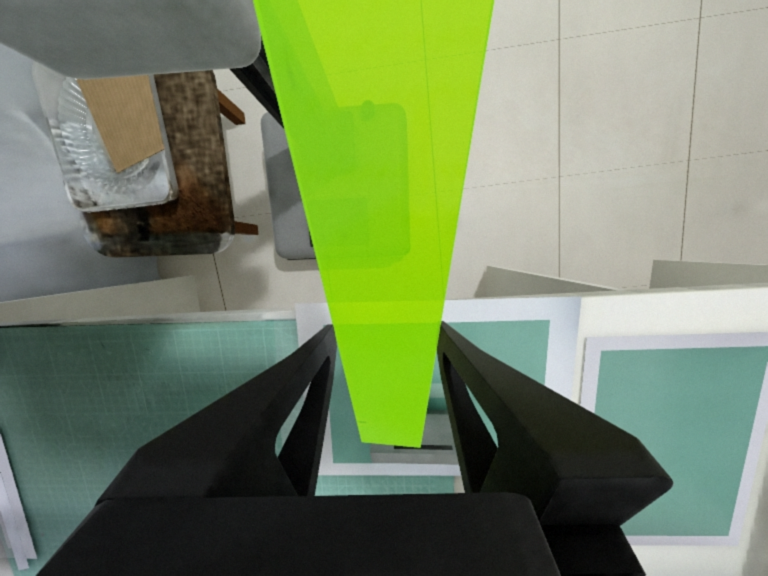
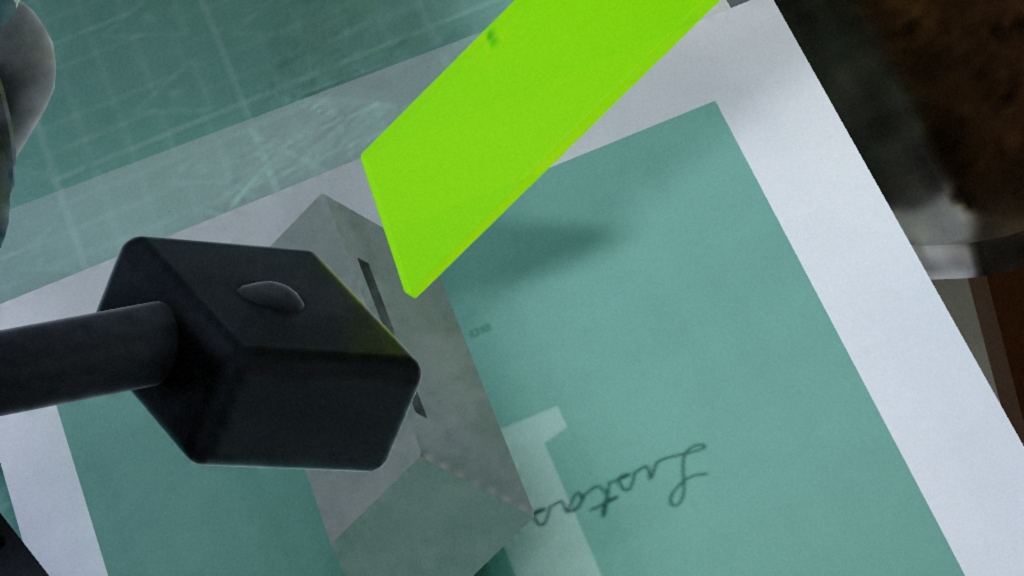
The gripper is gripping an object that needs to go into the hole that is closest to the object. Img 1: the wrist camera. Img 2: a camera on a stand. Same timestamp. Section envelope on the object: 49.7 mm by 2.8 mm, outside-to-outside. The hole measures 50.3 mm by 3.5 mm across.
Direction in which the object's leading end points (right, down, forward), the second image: [-0.68, 0.66, 0.32]

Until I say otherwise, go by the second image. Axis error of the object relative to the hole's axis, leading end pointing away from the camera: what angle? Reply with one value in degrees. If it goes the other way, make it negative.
-1
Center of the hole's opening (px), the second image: [391, 336]
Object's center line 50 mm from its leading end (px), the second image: [546, 66]

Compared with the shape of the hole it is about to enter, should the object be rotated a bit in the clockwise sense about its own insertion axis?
No
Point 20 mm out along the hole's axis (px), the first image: [424, 438]

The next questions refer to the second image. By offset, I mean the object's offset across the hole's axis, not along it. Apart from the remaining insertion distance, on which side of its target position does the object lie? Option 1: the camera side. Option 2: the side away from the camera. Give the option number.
2

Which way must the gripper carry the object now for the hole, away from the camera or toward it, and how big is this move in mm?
Toward the camera, 21.6 mm.
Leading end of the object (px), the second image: [385, 226]
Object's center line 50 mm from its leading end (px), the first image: [389, 417]
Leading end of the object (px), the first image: [390, 443]
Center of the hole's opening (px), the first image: [422, 447]
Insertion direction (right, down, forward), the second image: [-0.67, 0.67, 0.33]
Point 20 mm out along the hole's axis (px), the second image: [455, 271]
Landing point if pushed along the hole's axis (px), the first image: [390, 446]
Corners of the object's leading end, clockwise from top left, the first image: [362, 438], [419, 444], [420, 447], [361, 442]

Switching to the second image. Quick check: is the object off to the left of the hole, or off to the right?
It's off to the left.

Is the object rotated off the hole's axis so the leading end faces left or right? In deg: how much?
Left, 1 deg

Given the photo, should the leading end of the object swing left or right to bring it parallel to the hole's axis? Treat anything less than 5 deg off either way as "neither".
neither
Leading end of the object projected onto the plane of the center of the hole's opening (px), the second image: [359, 253]
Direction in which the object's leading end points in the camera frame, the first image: [0.03, 0.77, 0.63]
